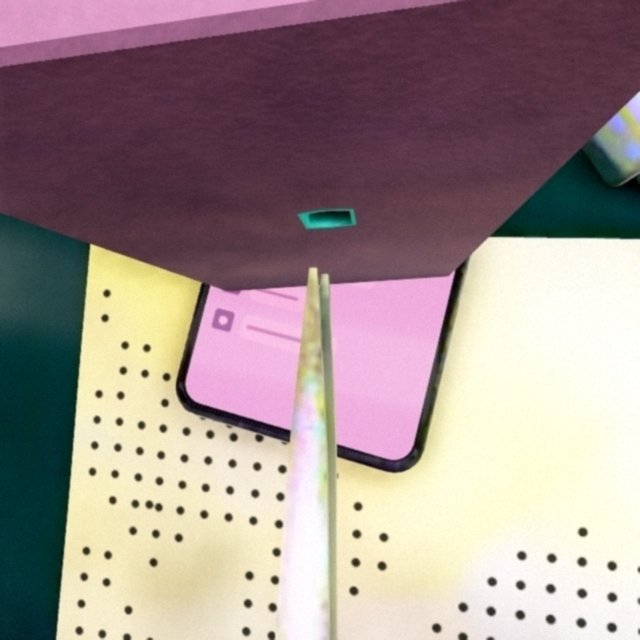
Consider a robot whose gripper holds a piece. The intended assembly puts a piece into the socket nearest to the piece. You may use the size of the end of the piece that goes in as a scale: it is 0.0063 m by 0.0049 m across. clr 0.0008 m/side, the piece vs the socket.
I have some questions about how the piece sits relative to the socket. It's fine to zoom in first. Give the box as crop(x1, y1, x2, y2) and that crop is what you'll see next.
crop(160, 90, 520, 450)
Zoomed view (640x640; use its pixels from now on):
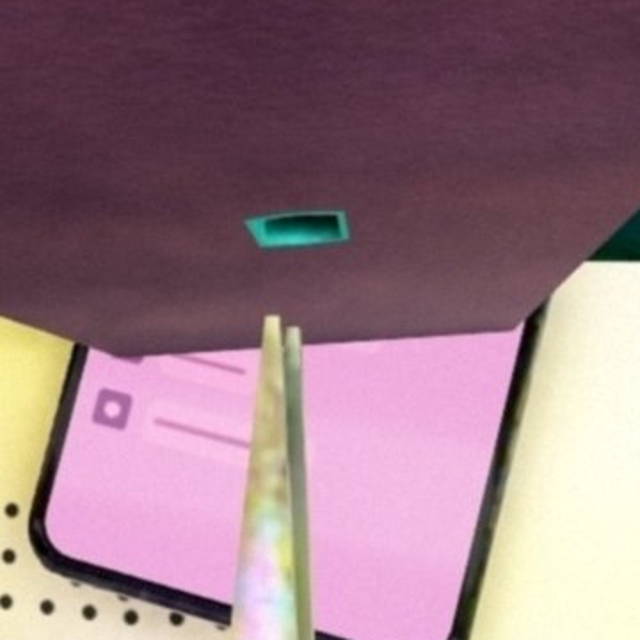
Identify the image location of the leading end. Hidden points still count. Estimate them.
(283, 321)
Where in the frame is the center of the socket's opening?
(299, 230)
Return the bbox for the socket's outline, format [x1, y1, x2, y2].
[252, 214, 342, 244]
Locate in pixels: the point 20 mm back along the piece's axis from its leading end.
(275, 539)
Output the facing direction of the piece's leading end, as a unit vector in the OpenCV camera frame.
[0.04, -1.00, 0.07]
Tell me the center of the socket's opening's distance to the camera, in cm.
6.6 cm
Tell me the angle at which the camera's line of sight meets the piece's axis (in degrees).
79.9°
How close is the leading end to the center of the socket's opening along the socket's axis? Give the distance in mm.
5.6 mm
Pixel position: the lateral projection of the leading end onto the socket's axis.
(303, 298)
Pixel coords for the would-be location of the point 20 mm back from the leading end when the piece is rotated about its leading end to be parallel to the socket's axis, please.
(295, 539)
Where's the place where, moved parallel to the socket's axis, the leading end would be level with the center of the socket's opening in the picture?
(280, 261)
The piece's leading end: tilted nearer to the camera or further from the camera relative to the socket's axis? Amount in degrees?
Further, 0.6°
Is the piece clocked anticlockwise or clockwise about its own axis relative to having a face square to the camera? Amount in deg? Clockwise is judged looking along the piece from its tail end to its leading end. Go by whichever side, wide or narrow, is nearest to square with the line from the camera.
Anticlockwise, 21.0°
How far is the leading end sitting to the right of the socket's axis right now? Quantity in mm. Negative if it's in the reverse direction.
-1.7
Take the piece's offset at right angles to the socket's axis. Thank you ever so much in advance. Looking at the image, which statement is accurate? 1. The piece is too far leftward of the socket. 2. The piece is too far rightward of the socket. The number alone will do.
1
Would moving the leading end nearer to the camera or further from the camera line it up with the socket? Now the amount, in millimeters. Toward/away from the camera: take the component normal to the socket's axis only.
Nearer, 10.0 mm
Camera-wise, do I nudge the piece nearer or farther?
nearer
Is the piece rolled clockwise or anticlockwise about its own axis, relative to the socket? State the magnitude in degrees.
Anticlockwise, 13.2°
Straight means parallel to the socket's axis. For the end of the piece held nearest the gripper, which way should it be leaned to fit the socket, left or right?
right
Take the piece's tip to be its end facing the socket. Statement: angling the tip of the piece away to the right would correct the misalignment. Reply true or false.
false
